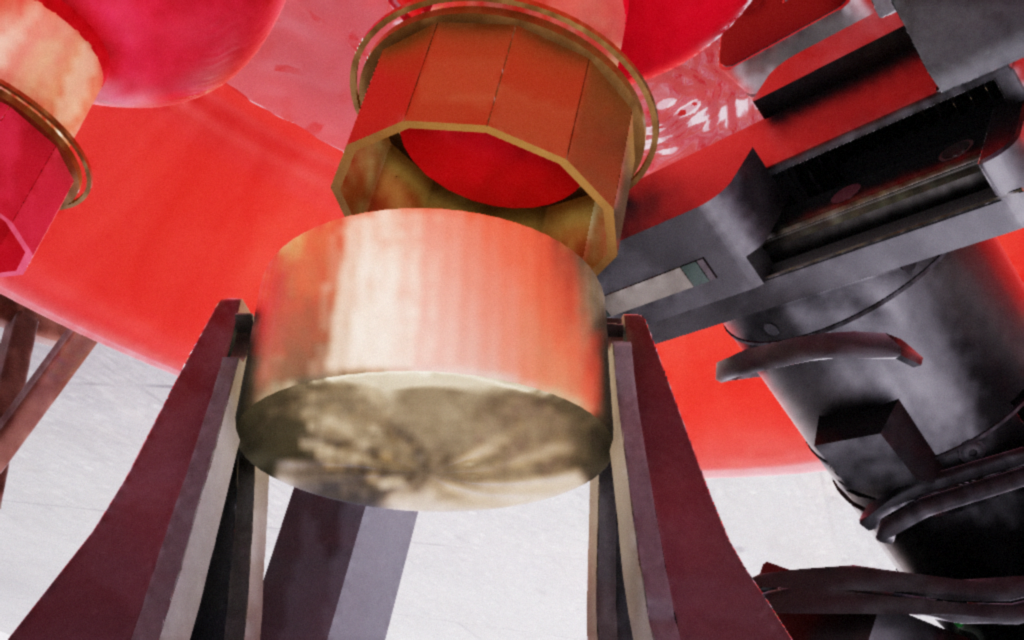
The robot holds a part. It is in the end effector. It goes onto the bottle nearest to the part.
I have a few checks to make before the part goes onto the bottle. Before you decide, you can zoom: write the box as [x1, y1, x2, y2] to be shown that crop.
[130, 0, 760, 630]
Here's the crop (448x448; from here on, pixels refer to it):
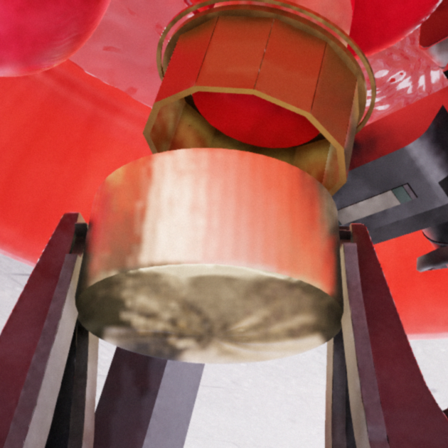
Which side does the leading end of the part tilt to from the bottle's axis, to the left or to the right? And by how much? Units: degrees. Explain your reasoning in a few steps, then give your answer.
Leading end at (216, 217)
20 mm back along its center line: (211, 312)
If it were straight, that would be at (190, 310)
The difference has a component of 21.0 px to the right
At about 5.5 px/mm, that's 21.0 / 5.5 = 3.8 mm
Its rear end leans asin(3.8 / 20) = 11° that way, so its leading end points to the left
Final answer: left, 11°
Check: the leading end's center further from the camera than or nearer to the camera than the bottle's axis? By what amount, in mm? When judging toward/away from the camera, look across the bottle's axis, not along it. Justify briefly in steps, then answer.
Leading end at (216, 217), bottle at (244, 158)
Gap along the axis ≈ 12.7 mm
Pushed straight on, it lands at (231, 165)
Its miss has a component of 10.7 px further from the camera
Scale that way ≈ 2.75 px/mm
Offset = 10.7 / 2.75 = 3.9 mm
Final answer: further, 3.9 mm
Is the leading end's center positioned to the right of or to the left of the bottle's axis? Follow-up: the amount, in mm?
left, 2.1 mm
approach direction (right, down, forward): [0.20, -0.85, 0.49]
